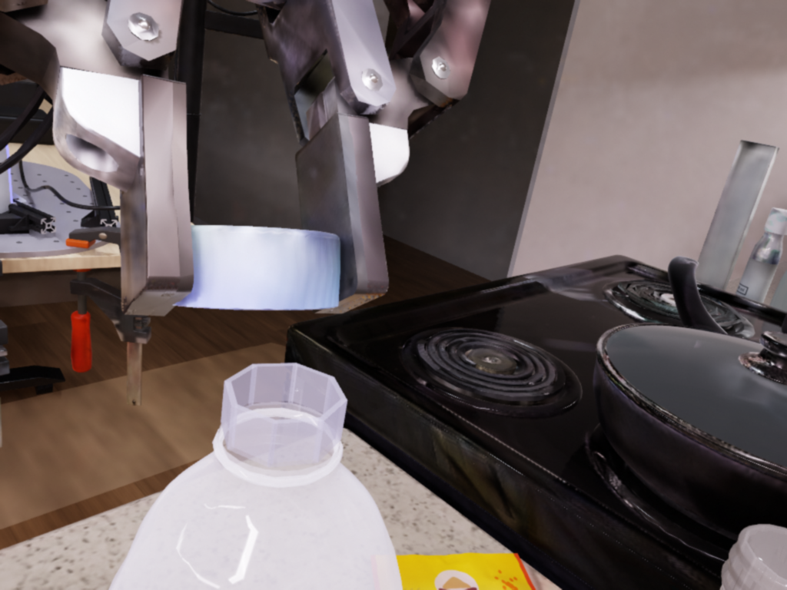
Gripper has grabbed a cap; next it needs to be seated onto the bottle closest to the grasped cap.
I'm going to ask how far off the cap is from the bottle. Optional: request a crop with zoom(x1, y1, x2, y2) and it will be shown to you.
zoom(10, 160, 440, 590)
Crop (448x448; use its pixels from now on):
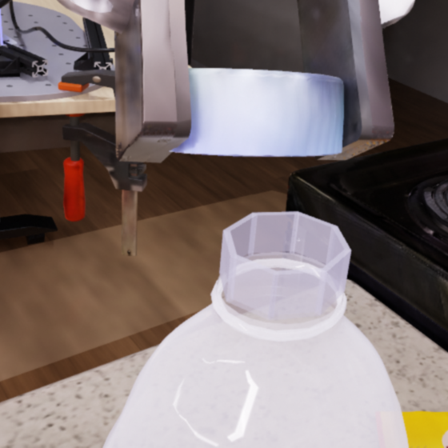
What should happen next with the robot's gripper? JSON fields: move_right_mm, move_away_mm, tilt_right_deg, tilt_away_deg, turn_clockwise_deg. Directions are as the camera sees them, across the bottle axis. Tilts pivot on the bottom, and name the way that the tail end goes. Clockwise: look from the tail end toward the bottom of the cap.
{"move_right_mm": 8.9, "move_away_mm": 11.4, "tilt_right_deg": 5, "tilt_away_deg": -19, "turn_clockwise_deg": 0}
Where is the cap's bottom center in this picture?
[252, 150]
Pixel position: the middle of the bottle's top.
[287, 240]
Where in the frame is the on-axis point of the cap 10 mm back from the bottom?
[253, 96]
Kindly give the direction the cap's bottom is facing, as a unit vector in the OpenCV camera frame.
[-0.04, 1.00, 0.04]
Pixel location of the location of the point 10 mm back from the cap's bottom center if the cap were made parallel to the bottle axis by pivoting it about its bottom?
[257, 99]
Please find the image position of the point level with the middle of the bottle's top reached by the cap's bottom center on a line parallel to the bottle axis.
[240, 265]
